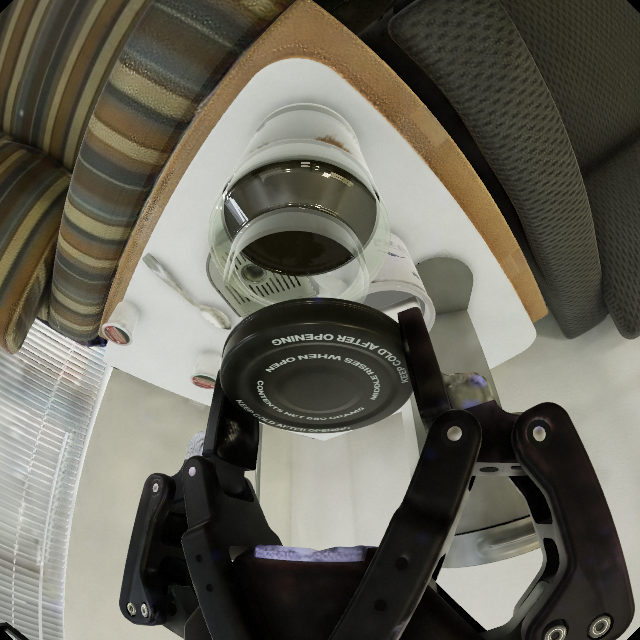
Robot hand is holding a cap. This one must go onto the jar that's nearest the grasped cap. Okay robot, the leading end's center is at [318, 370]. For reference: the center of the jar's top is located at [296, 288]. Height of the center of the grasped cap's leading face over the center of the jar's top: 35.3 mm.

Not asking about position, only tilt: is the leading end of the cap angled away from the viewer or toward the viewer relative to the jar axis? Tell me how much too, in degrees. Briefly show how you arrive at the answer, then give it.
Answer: If it were straight, the cap would be seen about 59° from end-on
It's seen about 54° from end-on
Its rear end leans 59 - 54 = 5° toward the viewer, so its leading end points away from the viewer
Final answer: 5° away
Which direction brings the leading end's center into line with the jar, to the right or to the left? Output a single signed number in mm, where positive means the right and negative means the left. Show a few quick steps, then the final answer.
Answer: Leading end at [318, 370], jar at [296, 288]
Gap along the axis ≈ 35.3 mm
Pushed straight on, it lands at [317, 298]
Its miss has a component of 21.1 px to the right
Scale that way ≈ 2.4 px/mm
Offset = 21.1 / 2.4 = 8.8 mm
Final answer: -8.8
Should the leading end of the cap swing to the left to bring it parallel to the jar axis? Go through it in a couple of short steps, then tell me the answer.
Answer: Leading end at [318, 370]
10 mm back along its center line: [318, 394]
If it were straight, that would be at [319, 395]
The difference has a component of 0.8 px to the left
At about 3.02 px/mm, that's 0.8 / 3.02 = 0.3 mm
Its rear end leans asin(0.3 / 10) = 2° that way, so its leading end points to the right
Final answer: yes
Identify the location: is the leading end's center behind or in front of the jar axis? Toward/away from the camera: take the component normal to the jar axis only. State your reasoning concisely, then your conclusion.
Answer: Leading end at [318, 370], jar at [296, 288]
Gap along the axis ≈ 35.3 mm
Pushed straight on, it lands at [317, 298]
Its miss has a component of 9.5 px away from the viewer
Scale that way ≈ 1.72 px/mm
Offset = 9.5 / 1.72 = 5.5 mm
Final answer: behind
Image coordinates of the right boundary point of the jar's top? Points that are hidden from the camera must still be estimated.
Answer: [369, 289]
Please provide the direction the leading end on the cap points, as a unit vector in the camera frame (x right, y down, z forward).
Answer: [0.00, -0.70, 0.71]
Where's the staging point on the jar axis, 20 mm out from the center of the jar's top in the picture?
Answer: [294, 326]
